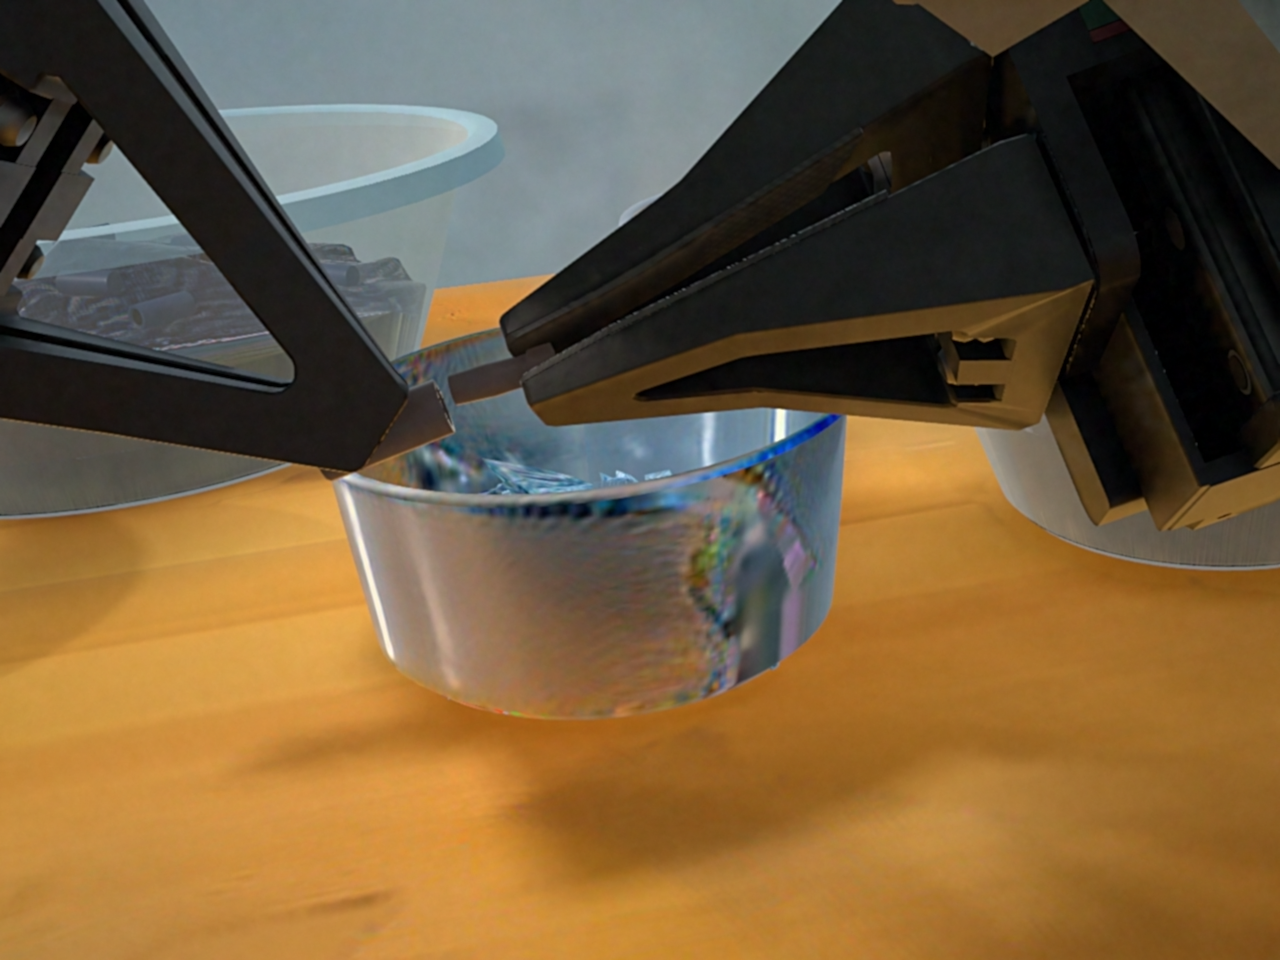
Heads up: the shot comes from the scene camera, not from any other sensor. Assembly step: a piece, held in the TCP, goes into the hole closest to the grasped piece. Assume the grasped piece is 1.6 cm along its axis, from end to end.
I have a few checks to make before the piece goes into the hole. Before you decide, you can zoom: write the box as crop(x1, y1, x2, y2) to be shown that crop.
crop(380, 330, 530, 480)
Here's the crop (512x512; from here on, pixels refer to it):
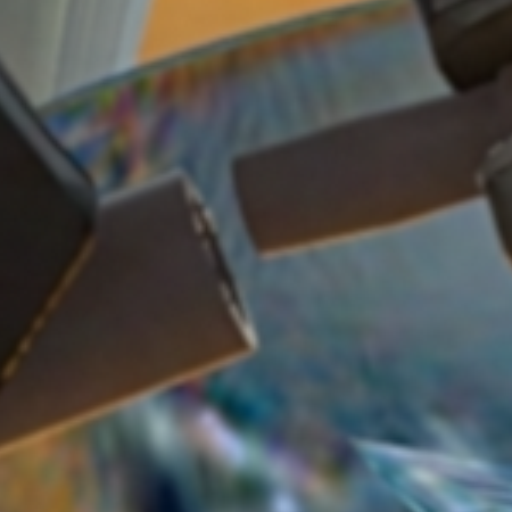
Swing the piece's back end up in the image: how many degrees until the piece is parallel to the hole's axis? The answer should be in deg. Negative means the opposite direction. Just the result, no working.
5.1
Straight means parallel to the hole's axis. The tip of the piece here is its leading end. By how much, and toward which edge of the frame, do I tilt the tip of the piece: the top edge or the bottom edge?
5.1° toward the bottom edge
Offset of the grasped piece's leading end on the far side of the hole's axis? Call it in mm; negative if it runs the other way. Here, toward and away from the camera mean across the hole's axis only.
0.6
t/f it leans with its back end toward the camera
true
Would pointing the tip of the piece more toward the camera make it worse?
No
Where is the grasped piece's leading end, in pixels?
[246, 207]
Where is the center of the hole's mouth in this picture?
[217, 259]
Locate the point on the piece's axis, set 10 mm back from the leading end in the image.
[467, 145]
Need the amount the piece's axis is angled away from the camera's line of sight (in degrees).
81.6
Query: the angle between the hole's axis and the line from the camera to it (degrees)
84.5
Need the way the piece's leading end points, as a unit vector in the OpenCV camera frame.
[-0.96, 0.27, 0.04]
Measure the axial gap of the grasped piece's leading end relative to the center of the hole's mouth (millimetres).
1.9
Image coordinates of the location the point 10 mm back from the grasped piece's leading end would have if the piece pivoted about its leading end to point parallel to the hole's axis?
[461, 125]
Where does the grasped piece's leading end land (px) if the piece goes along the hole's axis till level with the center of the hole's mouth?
[204, 223]
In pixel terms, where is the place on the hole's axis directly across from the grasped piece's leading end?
[259, 243]
